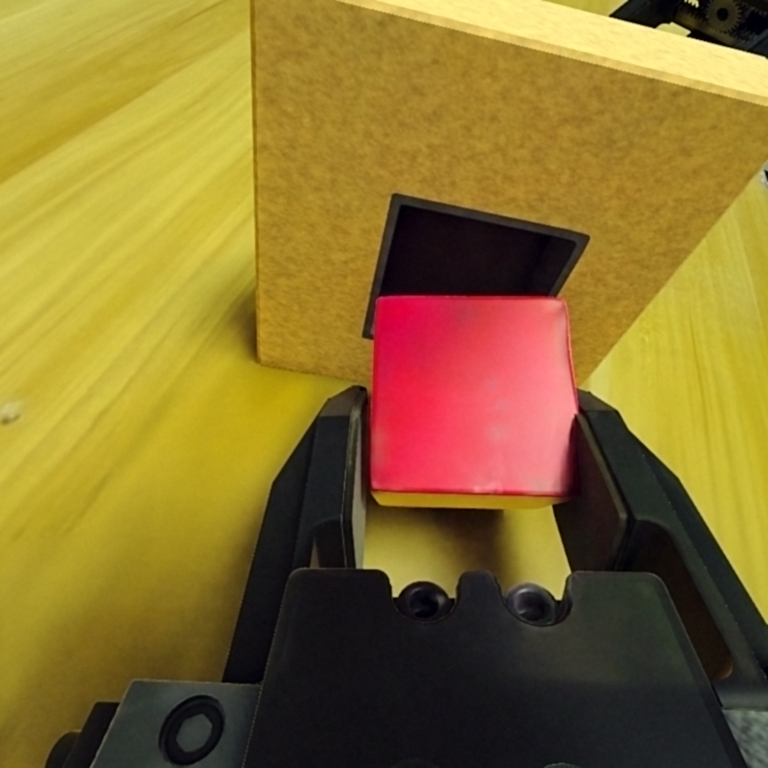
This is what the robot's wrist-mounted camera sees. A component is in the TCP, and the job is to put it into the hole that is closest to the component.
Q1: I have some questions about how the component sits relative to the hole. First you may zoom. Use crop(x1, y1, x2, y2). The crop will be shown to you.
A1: crop(200, 100, 660, 560)
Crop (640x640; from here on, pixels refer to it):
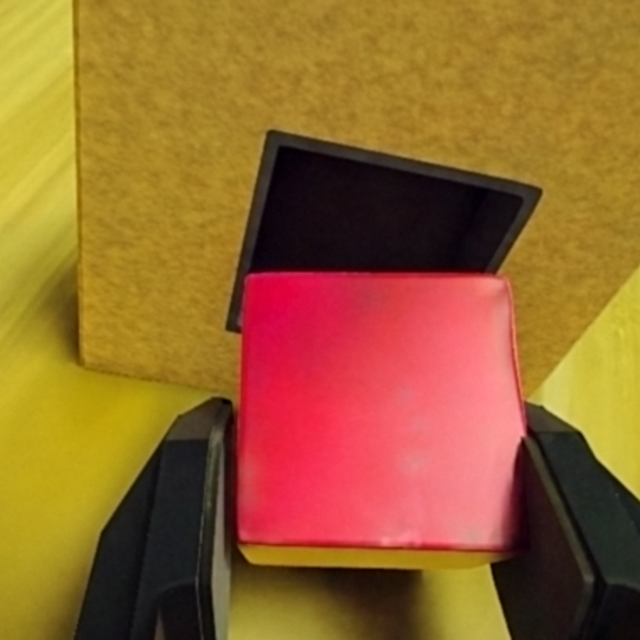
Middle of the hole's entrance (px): [366, 268]
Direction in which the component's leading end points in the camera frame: [0.03, -0.96, 0.29]
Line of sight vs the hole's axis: 42 degrees
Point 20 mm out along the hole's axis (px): [368, 355]
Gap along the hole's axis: 10 mm
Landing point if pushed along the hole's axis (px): [362, 284]
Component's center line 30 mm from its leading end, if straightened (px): [367, 474]

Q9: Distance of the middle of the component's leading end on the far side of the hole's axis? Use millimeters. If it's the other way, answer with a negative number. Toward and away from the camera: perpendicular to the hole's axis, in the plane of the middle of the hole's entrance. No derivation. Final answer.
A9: 4

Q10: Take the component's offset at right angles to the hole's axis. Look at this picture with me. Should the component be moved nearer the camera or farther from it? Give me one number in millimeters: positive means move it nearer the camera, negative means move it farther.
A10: +4 mm

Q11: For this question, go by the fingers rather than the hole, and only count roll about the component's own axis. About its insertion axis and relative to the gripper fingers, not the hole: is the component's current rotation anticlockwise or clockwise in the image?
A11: clockwise

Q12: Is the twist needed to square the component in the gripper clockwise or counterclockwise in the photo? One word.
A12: counterclockwise

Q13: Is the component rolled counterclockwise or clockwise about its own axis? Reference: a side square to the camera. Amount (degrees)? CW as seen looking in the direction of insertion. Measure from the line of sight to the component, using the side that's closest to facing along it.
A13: Clockwise, 7 degrees

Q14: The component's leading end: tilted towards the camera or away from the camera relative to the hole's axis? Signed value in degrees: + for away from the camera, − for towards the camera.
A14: -21

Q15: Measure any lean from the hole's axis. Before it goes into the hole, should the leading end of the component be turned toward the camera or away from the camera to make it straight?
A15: away

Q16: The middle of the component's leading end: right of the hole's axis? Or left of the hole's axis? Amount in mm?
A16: Left, 1 mm

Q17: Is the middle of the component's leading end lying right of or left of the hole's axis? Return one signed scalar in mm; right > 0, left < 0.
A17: -1

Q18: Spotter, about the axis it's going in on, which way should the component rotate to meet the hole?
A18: Clockwise

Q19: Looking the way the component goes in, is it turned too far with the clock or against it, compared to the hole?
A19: Against it
